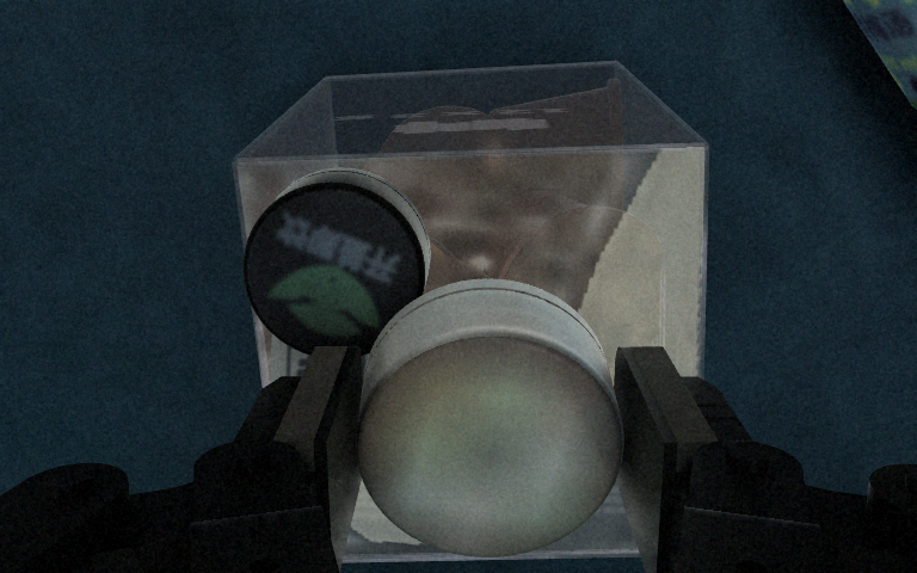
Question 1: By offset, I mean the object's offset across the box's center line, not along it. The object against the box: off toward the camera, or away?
toward the camera

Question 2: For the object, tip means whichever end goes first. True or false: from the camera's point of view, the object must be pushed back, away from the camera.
True

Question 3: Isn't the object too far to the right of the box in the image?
Yes

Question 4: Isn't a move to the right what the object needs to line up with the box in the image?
No

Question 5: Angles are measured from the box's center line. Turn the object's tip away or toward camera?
away
